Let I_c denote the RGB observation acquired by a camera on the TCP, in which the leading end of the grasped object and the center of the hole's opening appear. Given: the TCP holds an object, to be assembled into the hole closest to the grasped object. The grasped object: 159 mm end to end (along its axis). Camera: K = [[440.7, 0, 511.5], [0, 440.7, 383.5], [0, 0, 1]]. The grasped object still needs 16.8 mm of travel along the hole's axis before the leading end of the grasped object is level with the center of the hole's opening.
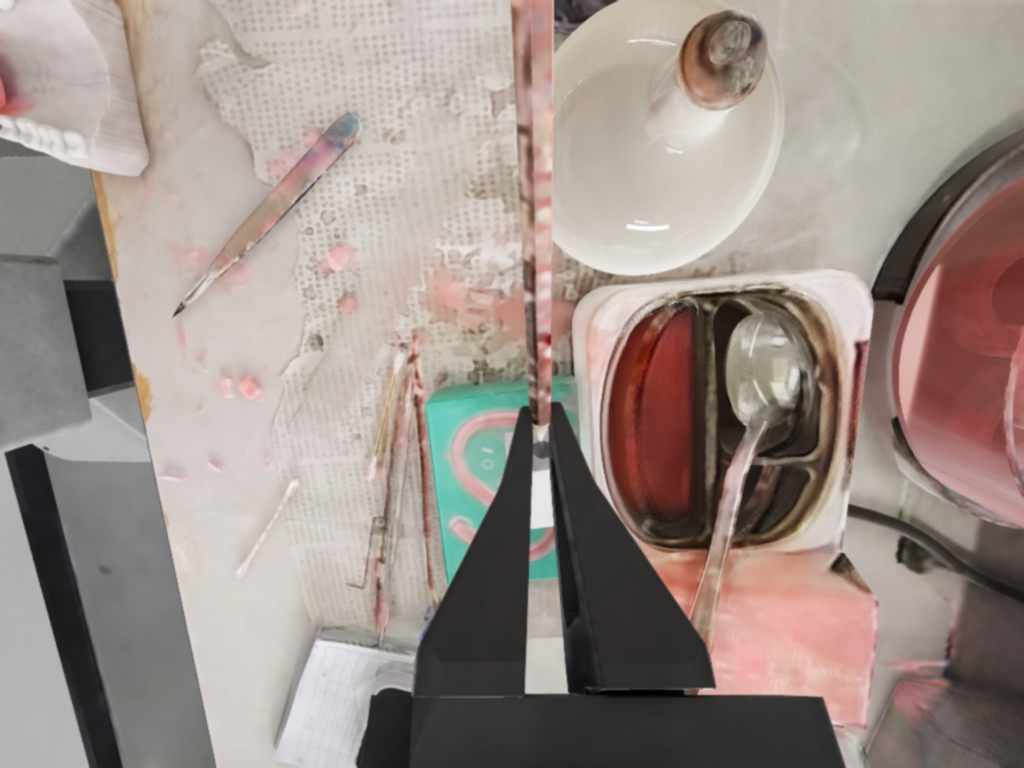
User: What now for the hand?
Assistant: Tilt the object's back end 2 deg away from the camera, pivoting on its leading end. Shift the object 0.6 mm right and 10.4 mm away from the camera. Then push it straight in.
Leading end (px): (541, 441)
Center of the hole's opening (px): (542, 449)
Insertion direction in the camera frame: [0.04, 0.75, 0.66]
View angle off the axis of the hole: 40 deg
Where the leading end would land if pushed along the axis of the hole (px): (540, 471)
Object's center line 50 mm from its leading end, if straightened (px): (542, 314)
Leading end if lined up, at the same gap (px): (543, 418)
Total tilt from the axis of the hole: 2 deg
